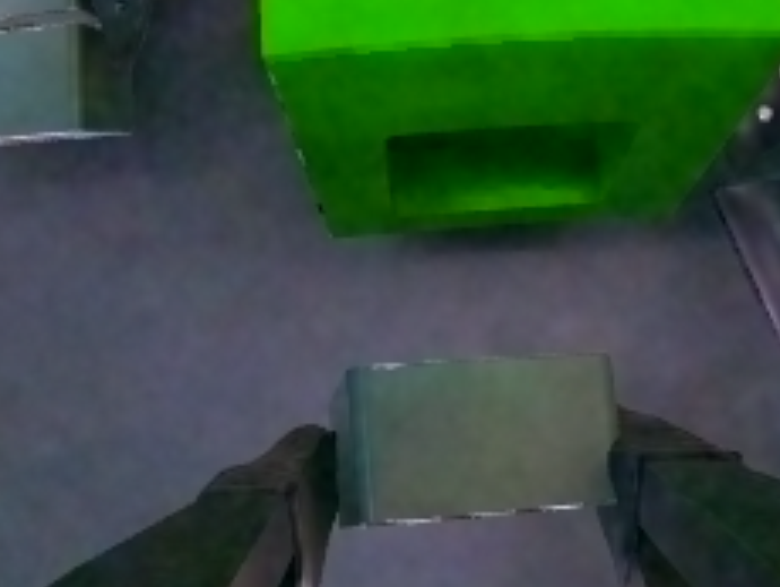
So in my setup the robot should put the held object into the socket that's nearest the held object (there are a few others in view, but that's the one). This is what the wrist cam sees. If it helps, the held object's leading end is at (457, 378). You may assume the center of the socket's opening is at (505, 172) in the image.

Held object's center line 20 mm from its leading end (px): (470, 509)
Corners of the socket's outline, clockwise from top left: (381, 136), (643, 120), (602, 202), (392, 217)
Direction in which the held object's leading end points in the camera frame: [-0.09, -0.99, 0.08]
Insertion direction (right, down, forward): [-0.08, -0.99, 0.08]
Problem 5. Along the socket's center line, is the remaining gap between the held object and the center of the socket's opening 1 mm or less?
No
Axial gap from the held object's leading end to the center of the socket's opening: 33 mm
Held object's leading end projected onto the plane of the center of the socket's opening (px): (438, 172)
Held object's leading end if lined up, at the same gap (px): (527, 375)
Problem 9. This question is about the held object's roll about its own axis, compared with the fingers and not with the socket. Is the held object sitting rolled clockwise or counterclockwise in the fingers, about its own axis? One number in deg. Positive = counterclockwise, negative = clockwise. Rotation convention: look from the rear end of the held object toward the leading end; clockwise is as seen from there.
-9.9
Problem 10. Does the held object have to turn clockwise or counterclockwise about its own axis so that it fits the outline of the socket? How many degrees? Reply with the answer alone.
Counterclockwise, 10.6 degrees
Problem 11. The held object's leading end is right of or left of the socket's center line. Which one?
Left
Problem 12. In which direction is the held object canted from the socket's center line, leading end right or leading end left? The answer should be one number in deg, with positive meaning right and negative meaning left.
-0.6
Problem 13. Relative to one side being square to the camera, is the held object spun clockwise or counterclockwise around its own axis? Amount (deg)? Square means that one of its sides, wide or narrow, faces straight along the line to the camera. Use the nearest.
Clockwise, 12.7 degrees
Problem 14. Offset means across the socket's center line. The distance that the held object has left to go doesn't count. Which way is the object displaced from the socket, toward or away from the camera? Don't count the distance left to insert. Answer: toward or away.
toward
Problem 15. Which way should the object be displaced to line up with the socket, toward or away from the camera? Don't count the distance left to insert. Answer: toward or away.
away
